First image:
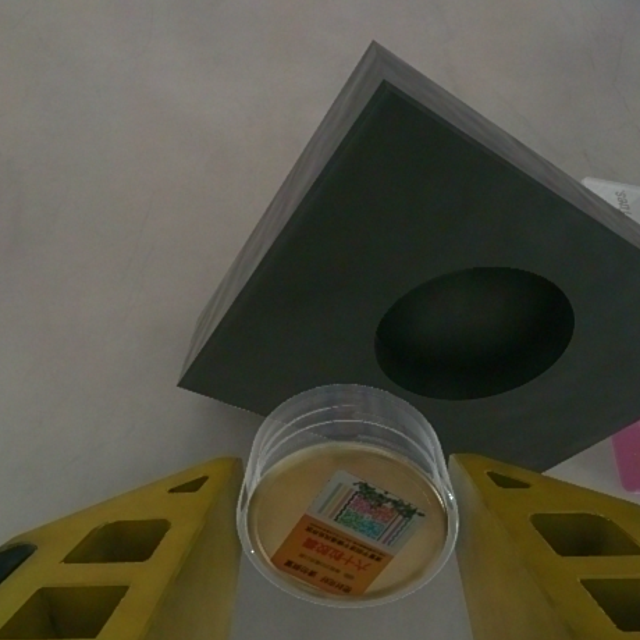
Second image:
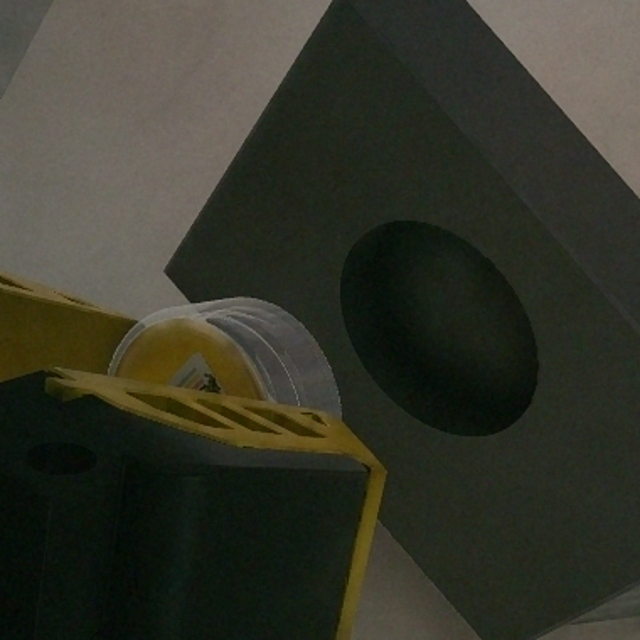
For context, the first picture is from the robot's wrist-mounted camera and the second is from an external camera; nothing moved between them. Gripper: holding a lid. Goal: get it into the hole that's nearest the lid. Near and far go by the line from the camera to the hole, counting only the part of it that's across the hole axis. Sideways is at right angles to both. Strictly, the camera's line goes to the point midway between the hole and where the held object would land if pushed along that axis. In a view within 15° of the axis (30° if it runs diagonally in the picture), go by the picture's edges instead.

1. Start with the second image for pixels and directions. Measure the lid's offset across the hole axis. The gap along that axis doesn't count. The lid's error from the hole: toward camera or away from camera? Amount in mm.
Away from camera, 31 mm.
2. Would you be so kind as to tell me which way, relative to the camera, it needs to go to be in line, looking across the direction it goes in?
Toward the camera
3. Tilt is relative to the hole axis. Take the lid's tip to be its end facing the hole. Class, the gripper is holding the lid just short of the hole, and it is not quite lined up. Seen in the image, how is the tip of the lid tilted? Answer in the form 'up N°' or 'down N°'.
down 14°
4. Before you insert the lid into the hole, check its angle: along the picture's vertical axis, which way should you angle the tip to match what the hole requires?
Up
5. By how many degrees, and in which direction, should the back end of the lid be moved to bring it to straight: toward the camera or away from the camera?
16°, away from the camera
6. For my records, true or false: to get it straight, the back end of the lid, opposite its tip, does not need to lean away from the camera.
False
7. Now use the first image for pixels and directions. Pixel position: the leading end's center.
(346, 466)
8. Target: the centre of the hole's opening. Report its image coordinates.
(471, 342)
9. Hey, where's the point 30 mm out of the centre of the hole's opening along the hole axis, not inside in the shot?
(517, 491)
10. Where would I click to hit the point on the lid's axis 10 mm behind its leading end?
(346, 506)
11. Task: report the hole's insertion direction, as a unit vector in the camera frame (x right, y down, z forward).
[0.01, -0.62, 0.78]
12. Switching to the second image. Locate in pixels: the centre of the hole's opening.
(434, 332)
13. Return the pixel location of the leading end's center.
(251, 409)
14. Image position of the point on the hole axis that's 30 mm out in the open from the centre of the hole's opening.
(313, 426)
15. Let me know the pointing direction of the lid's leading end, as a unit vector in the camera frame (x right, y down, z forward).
[0.45, -0.10, 0.89]
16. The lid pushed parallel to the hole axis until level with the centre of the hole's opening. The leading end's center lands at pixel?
(313, 365)
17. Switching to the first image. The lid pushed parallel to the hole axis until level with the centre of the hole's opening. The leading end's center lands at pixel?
(344, 399)
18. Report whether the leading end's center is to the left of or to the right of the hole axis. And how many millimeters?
29 mm left
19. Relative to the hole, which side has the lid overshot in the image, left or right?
Left
